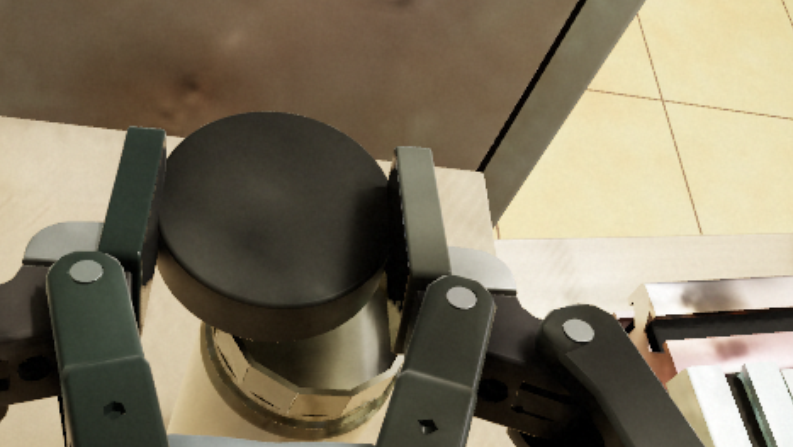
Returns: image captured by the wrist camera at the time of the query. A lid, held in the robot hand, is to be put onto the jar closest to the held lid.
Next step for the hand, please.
Swing the lid's top 5 degrees right, pivoting on its bottom. Move the lid 14.4 mm right and 6.2 mm to the near side. Then slide it straight on.
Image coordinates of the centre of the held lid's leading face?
(271, 239)
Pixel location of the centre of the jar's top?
(321, 302)
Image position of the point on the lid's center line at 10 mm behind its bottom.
(276, 211)
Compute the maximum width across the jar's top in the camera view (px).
200 px
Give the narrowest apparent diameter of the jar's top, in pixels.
172 px
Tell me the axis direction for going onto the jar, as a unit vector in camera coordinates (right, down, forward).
[-0.27, 0.57, 0.77]
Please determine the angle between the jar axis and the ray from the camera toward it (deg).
32 degrees
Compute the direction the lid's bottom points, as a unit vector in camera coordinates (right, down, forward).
[-0.18, 0.61, 0.77]
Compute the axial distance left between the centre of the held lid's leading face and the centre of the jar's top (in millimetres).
5.0 mm
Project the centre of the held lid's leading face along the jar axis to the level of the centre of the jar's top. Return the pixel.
(266, 252)
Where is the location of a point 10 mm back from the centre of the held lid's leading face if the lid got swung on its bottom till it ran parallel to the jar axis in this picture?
(281, 213)
